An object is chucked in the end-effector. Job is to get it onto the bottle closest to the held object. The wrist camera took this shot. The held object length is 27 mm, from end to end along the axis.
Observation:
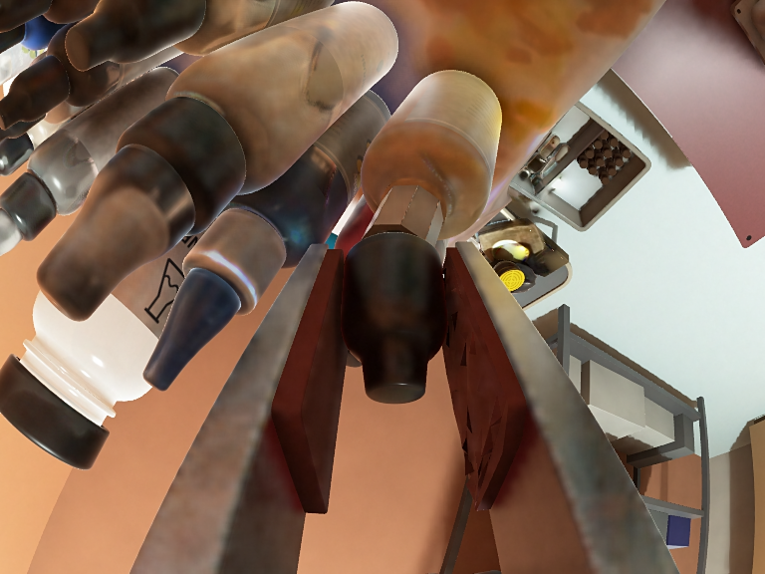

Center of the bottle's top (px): (394, 251)
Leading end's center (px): (393, 265)
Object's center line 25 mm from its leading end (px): (394, 383)
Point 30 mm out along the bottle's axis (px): (340, 378)
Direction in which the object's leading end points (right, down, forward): [0.01, -0.79, 0.61]
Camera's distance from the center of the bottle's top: 7.6 cm
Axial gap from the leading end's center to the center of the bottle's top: 3.6 mm
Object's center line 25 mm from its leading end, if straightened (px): (348, 373)
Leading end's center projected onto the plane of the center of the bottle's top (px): (398, 253)
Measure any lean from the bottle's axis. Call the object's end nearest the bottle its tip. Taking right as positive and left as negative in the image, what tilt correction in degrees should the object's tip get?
18°
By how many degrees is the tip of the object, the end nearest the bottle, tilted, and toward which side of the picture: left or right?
18° to the left
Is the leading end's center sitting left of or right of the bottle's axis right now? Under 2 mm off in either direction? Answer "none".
none
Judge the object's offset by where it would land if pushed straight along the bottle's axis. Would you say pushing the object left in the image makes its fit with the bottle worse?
No
